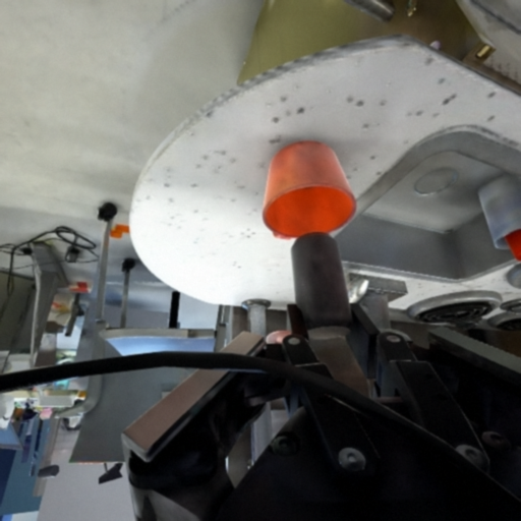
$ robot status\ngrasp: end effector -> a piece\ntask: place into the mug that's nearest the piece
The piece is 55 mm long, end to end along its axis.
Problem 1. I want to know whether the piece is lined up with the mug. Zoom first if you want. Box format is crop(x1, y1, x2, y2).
crop(140, 100, 420, 380)
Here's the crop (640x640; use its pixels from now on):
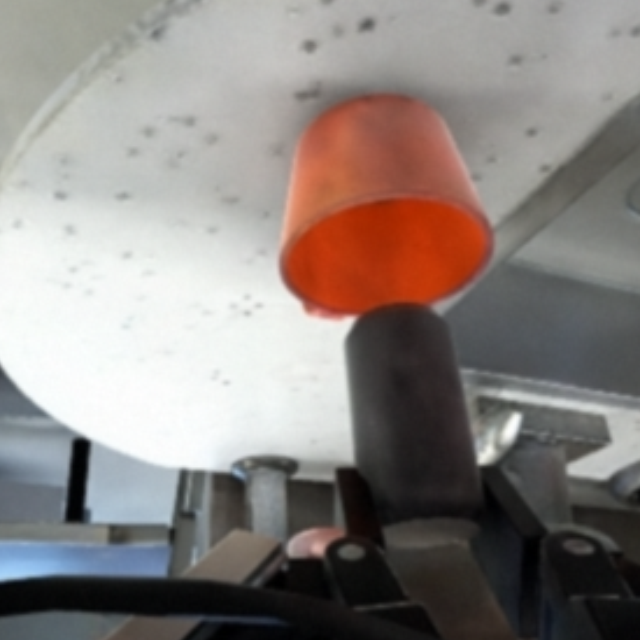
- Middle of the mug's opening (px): (385,264)
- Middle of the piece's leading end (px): (395,328)
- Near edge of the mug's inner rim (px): (377,201)
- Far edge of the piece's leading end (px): (398,352)
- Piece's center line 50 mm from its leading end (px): (422,513)
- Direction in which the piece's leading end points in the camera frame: [-0.03, -0.87, 0.50]
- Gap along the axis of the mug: 18 mm
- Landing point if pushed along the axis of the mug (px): (388,271)
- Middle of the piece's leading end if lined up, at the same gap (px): (392,322)

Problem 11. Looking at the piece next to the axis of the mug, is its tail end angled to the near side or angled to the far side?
Near side

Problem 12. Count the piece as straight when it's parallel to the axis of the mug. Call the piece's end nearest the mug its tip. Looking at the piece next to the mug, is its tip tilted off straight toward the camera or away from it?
Its tip is tilted off away from the camera.

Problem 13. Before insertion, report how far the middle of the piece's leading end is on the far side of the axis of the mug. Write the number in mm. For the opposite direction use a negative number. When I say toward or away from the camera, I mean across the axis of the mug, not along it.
3

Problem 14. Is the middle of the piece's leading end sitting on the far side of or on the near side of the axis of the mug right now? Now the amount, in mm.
Far side, 3 mm

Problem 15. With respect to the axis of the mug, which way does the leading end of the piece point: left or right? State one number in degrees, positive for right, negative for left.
-1
